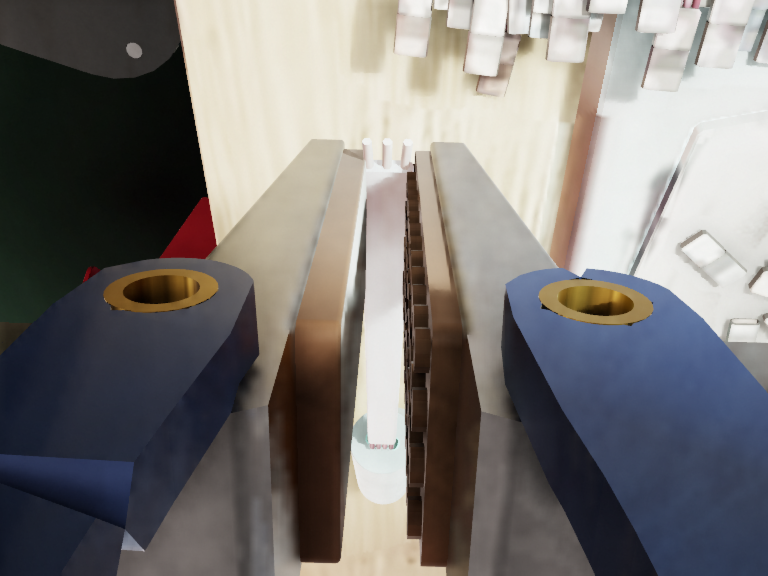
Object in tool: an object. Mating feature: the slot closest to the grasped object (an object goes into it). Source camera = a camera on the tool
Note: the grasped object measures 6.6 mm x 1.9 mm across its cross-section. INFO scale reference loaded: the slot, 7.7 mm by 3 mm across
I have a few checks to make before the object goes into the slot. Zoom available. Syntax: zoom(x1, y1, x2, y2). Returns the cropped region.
zoom(320, 380, 420, 480)
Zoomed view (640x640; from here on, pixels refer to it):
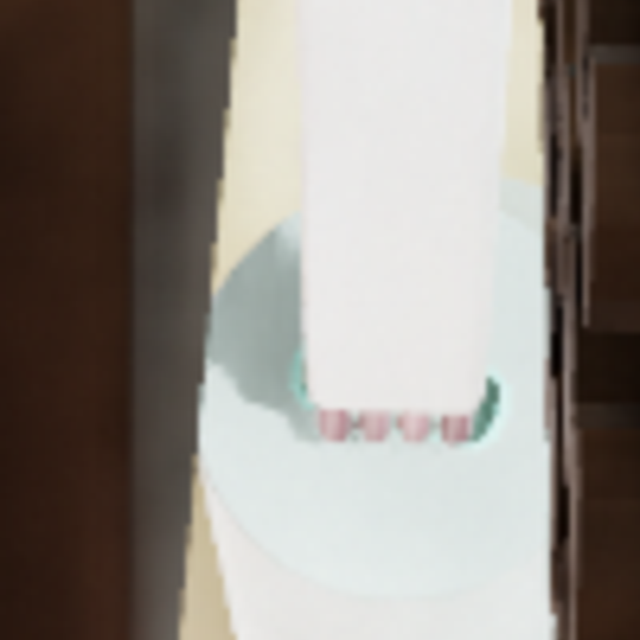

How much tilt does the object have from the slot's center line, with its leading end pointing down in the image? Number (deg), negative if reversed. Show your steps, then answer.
Leading end at [395, 428]
30 mm back along its center line: [400, 130]
If it were straight, that would be at [388, 235]
The difference has a component of 106.9 px up in the image
At about 30.44 px/mm, that's 106.9 / 30.44 = 3.5 mm
Its tail end leans asin(3.5 / 30) = 7° that way, so its leading end points down in the image
Final answer: 7

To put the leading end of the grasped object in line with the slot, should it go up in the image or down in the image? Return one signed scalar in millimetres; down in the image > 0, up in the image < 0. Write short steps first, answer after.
Leading end at [395, 428], slot at [400, 387]
Gap along the axis ≈ 2.7 mm
Pushed straight in, it lands at [395, 443]
Its miss has a component of 55.5 px down in the image
Scale that way ≈ 26.21 px/mm
Offset = 55.5 / 26.21 = 2.1 mm
Final answer: -2.1

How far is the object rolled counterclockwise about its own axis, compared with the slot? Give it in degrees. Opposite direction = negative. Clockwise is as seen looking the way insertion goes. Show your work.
Across its leading end, its midline runs from [317, 426] to [473, 430]
Matched to the slot, that would run from [319, 409] to [471, 447]
So it's rolled about 13° counterclockwise
Final answer: 13

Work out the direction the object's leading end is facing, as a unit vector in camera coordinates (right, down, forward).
[-0.01, 0.50, 0.87]

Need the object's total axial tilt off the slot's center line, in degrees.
7
